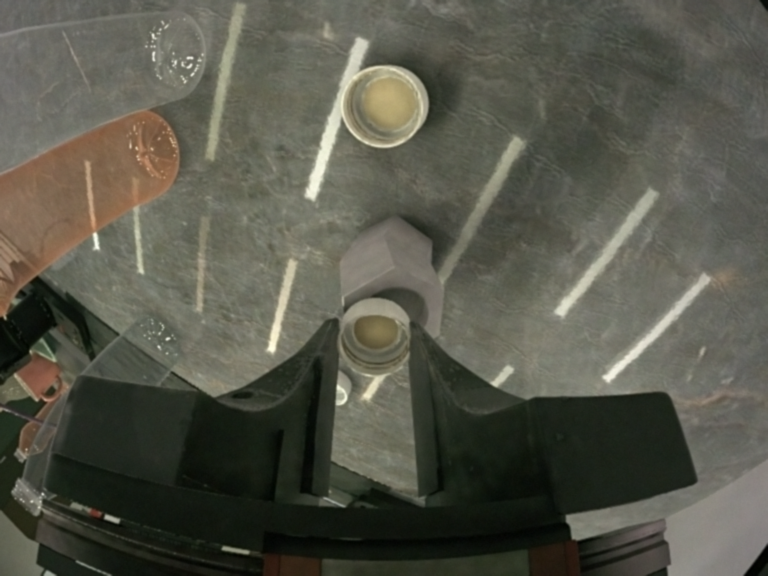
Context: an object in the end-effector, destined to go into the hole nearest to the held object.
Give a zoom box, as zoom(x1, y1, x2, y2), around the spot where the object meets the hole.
zoom(280, 230, 470, 420)
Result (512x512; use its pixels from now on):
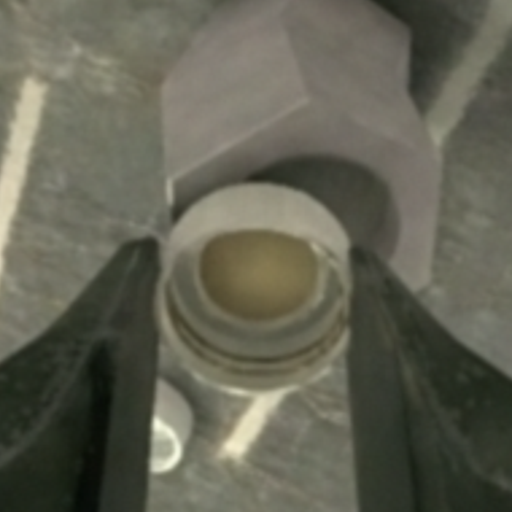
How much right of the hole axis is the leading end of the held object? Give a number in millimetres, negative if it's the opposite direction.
-8.5
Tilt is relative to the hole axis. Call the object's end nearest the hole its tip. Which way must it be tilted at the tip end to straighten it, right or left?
left
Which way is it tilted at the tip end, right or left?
right
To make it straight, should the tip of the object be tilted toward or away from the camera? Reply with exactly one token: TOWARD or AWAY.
TOWARD
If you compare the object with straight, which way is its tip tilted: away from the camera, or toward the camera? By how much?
Away from the camera, 8 degrees
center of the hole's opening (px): [307, 236]
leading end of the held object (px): [258, 265]
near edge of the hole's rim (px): [289, 156]
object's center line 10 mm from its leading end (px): [257, 299]
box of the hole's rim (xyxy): [212, 154, 400, 310]
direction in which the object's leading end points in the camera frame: [0.00, -0.40, 0.92]
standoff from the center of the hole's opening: 4.4 mm
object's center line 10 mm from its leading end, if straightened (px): [267, 305]
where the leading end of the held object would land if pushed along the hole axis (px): [255, 248]
